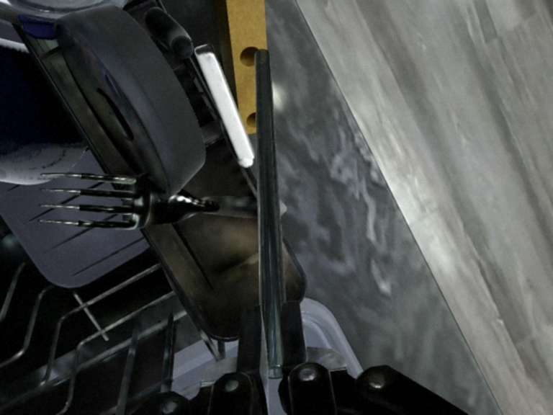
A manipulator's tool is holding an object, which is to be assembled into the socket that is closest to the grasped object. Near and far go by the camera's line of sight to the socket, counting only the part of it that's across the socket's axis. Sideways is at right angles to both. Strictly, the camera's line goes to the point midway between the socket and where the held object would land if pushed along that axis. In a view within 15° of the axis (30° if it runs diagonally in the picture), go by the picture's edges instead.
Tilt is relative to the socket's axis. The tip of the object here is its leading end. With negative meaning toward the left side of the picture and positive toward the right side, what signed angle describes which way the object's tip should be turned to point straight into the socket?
-13°

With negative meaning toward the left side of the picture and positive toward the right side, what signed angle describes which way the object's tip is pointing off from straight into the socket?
+13°

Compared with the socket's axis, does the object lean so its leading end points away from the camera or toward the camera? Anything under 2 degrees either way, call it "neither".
Away

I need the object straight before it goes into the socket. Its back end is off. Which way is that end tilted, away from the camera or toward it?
Toward the camera.

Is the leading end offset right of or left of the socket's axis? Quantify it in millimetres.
Right, 7.0 mm

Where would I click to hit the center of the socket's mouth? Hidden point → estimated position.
(250, 56)

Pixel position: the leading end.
(262, 56)

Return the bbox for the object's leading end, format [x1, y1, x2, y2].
[254, 48, 270, 63]

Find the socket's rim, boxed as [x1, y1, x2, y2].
[239, 46, 260, 66]

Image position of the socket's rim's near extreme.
(245, 48)

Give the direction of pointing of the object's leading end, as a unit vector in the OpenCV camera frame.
[-0.04, -0.73, 0.68]

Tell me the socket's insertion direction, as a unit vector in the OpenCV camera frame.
[-0.29, -0.71, 0.64]

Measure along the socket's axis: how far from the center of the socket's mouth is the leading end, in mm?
2.6 mm

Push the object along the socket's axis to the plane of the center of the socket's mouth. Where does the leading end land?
(261, 53)
